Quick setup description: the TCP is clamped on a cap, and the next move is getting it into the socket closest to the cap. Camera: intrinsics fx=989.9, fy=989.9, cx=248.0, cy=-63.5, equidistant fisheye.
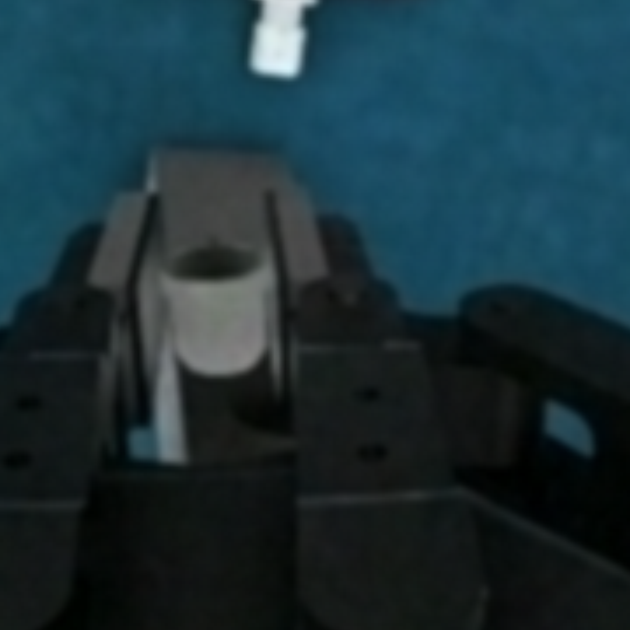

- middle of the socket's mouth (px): (289, 402)
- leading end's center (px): (222, 357)
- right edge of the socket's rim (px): (356, 408)
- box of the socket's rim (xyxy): [224, 370, 354, 438]
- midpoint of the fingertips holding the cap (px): (214, 263)
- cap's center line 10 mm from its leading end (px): (217, 301)
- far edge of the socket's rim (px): (291, 370)
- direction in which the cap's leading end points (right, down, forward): [0.06, 1.00, 0.05]
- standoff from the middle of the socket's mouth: 5 mm
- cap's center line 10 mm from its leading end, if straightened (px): (227, 302)
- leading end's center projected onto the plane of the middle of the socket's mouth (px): (219, 382)
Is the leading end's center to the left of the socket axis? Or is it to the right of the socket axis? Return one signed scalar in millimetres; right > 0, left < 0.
-11
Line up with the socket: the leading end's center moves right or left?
right
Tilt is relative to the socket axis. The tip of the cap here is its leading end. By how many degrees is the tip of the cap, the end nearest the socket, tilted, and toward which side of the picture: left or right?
8.7° to the right
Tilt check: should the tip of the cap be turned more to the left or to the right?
left
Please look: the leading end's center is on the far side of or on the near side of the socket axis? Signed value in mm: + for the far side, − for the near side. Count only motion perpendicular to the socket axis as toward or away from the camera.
+4
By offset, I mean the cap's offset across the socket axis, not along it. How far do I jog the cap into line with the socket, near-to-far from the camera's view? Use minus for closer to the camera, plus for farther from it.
-4 mm
